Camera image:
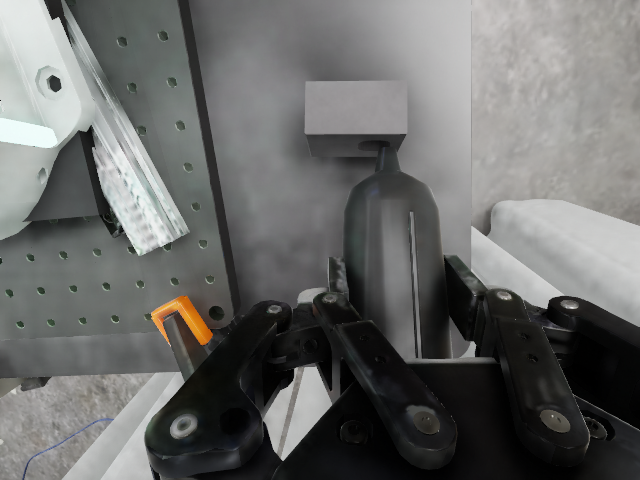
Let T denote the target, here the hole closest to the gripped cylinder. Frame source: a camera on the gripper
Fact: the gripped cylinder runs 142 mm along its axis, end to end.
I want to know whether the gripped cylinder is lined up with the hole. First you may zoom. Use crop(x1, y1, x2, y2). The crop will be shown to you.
crop(320, 100, 470, 250)
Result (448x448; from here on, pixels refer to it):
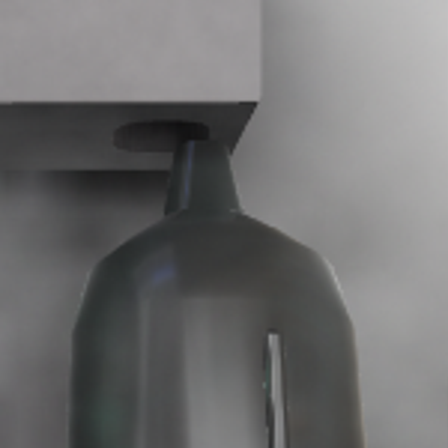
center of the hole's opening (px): (161, 137)
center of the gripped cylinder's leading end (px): (199, 154)
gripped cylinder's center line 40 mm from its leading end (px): (206, 369)
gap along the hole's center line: 4.0 mm
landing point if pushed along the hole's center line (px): (199, 132)
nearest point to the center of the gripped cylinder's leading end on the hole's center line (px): (161, 159)
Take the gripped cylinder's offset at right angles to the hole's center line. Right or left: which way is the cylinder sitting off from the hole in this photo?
right
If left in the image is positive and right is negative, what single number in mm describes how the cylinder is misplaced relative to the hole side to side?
-6.7 mm
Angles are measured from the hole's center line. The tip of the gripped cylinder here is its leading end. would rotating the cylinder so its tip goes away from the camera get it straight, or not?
no
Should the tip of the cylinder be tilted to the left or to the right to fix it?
The tip should be tilted to the right.
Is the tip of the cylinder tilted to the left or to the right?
The tip is tilted to the left.
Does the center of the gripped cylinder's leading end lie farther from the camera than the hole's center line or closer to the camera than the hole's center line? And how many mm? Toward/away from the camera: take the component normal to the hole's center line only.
closer, 2.0 mm
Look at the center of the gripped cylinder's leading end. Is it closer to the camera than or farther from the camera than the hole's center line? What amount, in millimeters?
closer, 2.0 mm
